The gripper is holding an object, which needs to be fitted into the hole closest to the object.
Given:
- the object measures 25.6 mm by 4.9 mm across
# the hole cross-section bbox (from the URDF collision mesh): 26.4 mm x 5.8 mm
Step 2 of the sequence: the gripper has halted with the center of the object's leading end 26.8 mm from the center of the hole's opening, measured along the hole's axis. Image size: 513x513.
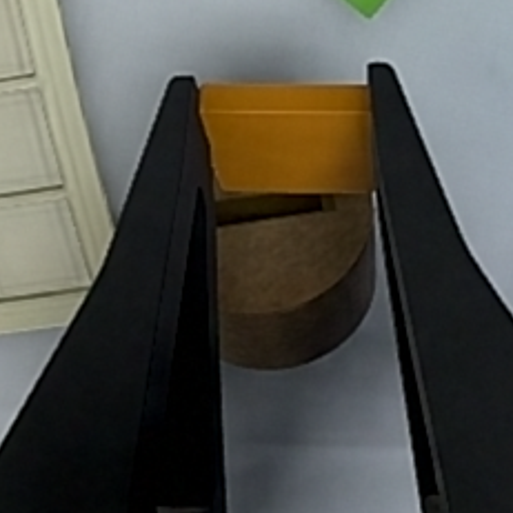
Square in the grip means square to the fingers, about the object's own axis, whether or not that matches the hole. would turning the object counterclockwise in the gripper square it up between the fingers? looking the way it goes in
yes
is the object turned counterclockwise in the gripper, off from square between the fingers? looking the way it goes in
no
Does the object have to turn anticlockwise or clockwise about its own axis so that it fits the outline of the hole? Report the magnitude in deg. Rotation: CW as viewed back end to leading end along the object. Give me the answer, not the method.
Anticlockwise, 12 deg
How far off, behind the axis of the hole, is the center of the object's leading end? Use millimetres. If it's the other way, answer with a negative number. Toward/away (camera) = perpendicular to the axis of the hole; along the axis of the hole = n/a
-12.6
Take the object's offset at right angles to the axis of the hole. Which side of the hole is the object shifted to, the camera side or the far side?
The camera side, 12.6 mm.
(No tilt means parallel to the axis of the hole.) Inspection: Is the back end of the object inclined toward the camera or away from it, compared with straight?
The back end is inclined 6° toward the camera.
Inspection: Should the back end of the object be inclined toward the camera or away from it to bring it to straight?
The back end should be inclined 6° away from the camera.
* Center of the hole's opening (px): (254, 208)
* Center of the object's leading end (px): (299, 179)
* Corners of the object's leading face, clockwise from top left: (224, 165), (377, 167), (377, 193), (221, 191)
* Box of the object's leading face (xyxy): [221, 165, 377, 193]
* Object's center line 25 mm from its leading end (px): (285, 100)
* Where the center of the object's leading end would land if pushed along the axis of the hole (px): (311, 254)
